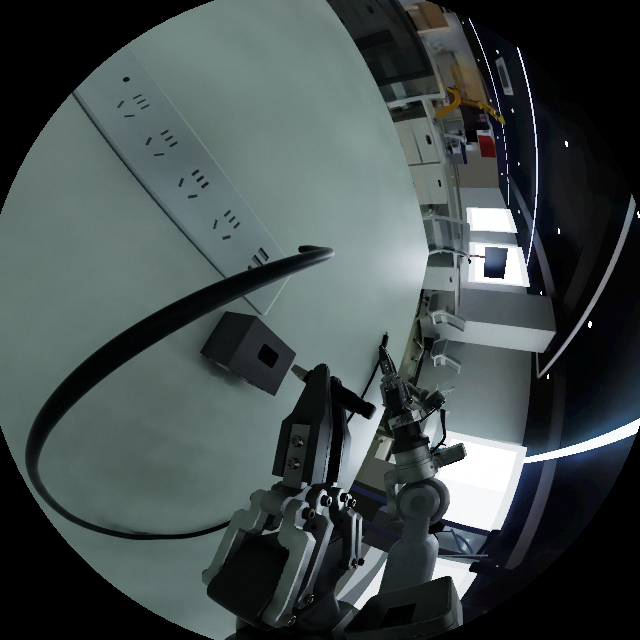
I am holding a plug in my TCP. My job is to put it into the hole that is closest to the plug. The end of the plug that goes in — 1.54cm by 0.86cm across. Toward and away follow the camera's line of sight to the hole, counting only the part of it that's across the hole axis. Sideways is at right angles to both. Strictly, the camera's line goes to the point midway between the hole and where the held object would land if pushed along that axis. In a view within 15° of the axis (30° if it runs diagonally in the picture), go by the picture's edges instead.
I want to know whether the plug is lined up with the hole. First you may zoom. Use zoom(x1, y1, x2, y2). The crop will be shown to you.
zoom(220, 280, 430, 490)
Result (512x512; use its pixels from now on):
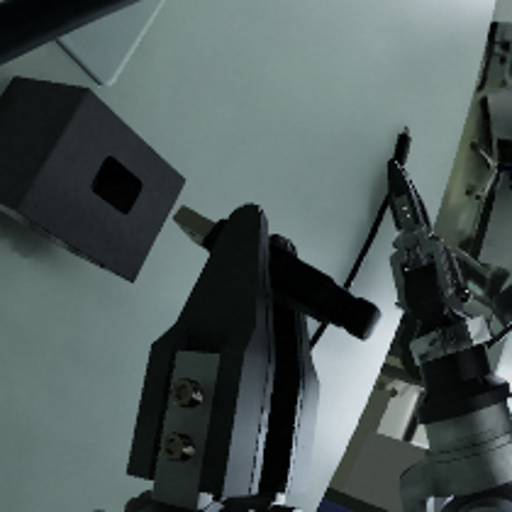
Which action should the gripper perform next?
Tilt the plug's tail end 9° toward the top of the picture and 2° to the far side, pivoting on its leading end. Twist it 7° counterclockwise, as seen from its tail end. Shift the plug 3.6 mm toward the top of the picture and 2.7 mm to the far side. Then guide it straight in.
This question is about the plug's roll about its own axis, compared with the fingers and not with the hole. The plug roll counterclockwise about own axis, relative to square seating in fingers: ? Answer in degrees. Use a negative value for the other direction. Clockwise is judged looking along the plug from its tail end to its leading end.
-8
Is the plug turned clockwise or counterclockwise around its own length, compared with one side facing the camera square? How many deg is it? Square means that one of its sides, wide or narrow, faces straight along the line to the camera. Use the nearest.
Clockwise, 13°
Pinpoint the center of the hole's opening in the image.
(117, 186)
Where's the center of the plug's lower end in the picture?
(187, 223)
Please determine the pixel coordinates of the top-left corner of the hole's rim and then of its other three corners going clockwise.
(108, 152), (144, 183), (127, 217), (88, 188)
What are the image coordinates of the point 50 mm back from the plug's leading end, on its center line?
(356, 316)
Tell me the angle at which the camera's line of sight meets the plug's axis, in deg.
50°
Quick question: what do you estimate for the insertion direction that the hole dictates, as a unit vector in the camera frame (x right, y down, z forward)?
[-0.80, -0.11, 0.59]
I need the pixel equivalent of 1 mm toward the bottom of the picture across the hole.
3.5
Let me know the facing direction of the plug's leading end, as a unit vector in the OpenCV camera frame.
[-0.72, -0.24, 0.65]
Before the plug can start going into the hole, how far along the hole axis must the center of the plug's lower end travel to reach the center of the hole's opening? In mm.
31.0 mm
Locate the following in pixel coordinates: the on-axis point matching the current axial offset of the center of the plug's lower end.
(198, 211)
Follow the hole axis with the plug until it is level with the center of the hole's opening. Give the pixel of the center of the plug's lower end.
(107, 195)
